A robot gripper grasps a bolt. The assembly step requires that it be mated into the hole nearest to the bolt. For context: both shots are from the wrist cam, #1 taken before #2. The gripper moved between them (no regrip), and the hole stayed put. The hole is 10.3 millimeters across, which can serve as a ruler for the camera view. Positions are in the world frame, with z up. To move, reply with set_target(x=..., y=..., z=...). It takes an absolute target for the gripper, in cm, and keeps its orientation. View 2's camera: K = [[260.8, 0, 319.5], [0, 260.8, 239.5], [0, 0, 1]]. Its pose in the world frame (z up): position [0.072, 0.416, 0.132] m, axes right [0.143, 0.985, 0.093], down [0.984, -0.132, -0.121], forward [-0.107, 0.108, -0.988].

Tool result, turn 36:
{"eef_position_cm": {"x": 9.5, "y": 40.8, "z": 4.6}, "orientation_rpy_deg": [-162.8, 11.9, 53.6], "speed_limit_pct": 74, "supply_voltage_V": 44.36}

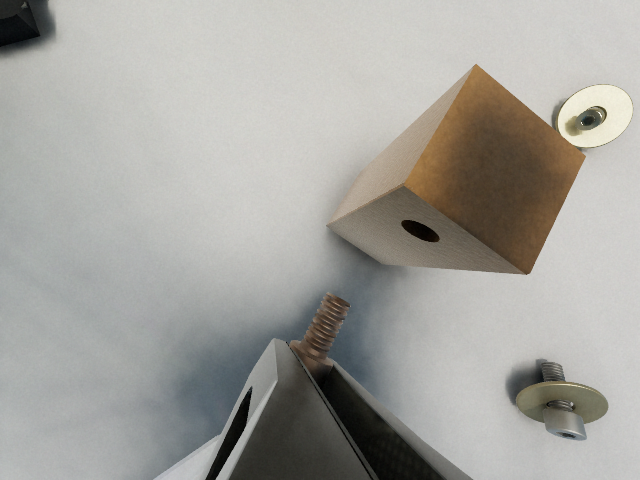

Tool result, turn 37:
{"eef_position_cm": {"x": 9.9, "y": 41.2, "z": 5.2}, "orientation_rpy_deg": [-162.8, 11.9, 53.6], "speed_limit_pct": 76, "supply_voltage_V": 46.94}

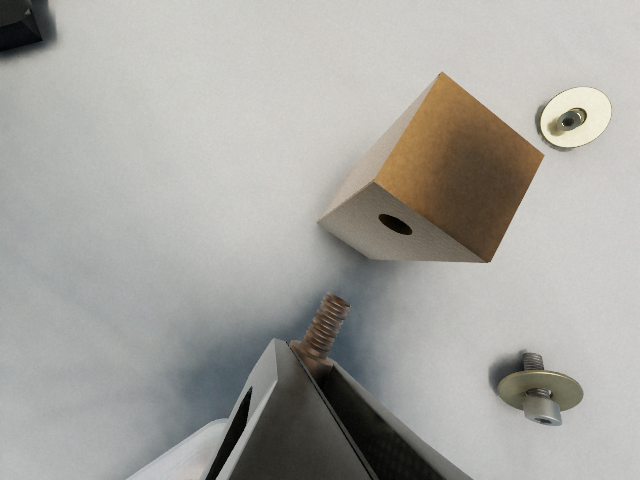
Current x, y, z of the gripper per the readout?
{"x": 9.9, "y": 41.2, "z": 5.2}
